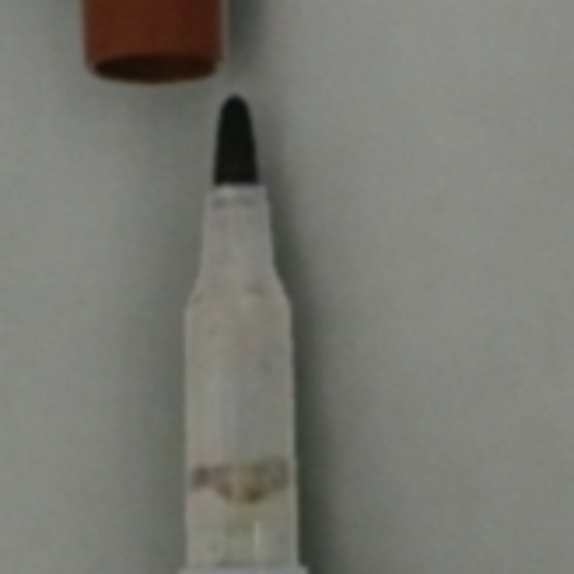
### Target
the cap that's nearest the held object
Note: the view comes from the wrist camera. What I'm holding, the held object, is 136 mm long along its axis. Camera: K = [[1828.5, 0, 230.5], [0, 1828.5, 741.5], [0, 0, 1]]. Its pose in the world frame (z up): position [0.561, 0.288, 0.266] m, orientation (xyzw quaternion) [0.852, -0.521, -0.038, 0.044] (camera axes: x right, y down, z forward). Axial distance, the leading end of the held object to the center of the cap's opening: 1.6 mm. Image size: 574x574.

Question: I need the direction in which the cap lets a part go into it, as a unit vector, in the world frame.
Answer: [0.88, 0.47, 0.03]
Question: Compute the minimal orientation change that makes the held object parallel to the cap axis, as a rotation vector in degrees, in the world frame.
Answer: [2, -4, 0]
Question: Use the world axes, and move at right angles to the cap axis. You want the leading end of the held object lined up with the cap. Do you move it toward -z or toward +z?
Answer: +z
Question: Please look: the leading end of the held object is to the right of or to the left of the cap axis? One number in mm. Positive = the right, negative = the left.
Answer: +6.1
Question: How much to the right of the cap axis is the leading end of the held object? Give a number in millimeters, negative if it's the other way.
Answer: +6.1
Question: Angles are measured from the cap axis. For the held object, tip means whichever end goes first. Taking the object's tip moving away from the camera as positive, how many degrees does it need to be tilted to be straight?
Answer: -4°
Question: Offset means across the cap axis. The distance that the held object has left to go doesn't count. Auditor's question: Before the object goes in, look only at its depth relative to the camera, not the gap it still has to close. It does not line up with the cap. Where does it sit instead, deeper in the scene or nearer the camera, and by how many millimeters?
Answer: Deeper in the scene, 2.7 mm
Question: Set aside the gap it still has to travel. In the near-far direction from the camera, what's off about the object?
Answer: It's too far from the camera.
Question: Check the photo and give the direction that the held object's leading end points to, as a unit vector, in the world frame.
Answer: [0.88, 0.47, -0.04]
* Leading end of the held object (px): (234, 96)
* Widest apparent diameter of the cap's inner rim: 120 px
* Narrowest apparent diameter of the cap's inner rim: 27 px
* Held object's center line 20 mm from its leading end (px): (238, 356)
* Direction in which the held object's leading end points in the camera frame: [-0.02, -1.00, -0.07]
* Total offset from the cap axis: 6.6 mm
